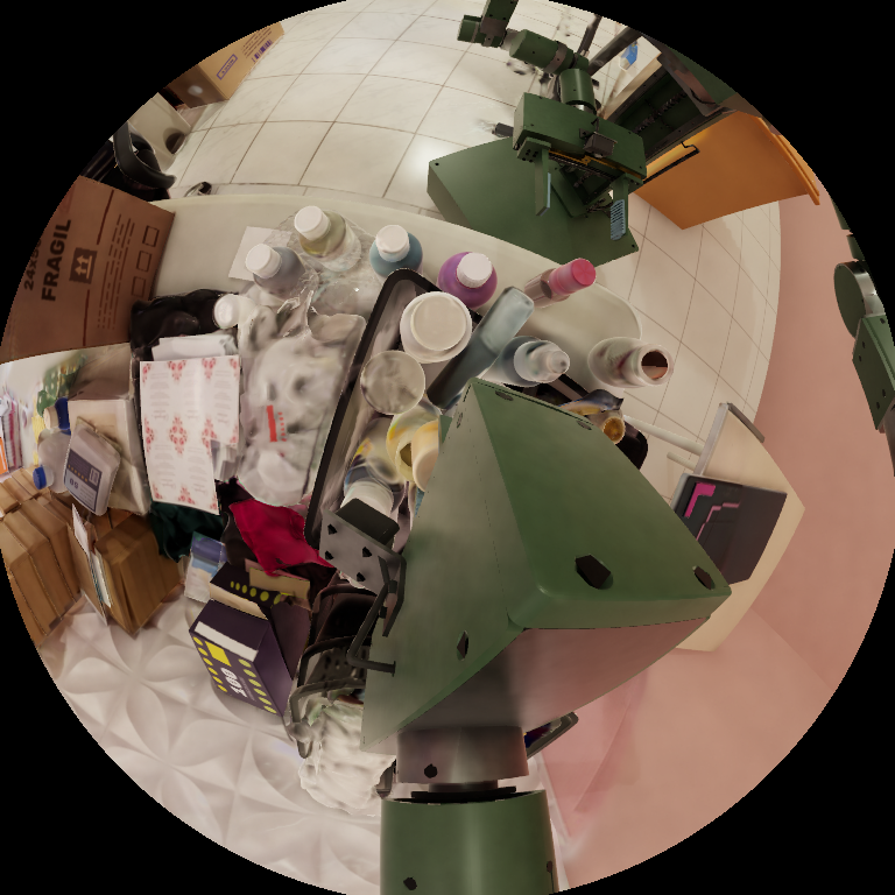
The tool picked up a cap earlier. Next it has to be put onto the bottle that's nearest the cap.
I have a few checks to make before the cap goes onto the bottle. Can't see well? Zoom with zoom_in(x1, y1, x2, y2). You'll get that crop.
zoom_in(340, 390, 500, 550)
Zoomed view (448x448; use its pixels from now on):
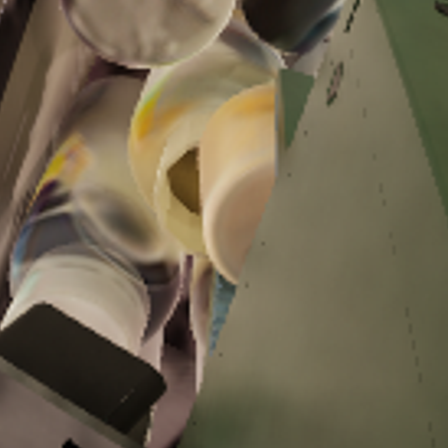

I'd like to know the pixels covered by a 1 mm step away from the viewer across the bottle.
3.7

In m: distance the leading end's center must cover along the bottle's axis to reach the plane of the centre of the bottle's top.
Can't tell exactly from this far: about 0.000 to 0.022 m. A closer look would settle it.

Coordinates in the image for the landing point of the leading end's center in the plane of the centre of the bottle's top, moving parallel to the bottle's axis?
[277, 144]

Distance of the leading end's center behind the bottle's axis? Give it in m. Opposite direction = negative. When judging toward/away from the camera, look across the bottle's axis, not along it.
-0.013

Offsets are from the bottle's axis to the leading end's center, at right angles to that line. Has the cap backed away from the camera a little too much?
No

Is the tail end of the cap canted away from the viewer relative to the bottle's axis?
Yes

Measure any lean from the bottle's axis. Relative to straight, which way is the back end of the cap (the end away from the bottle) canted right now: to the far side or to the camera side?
Far side

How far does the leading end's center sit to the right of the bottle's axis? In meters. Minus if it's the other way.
0.016

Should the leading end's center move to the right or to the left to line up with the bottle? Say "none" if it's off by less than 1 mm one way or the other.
Left

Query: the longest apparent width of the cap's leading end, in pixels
162

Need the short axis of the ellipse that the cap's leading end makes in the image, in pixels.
138

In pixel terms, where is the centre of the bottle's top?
[218, 200]

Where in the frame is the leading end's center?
[279, 154]
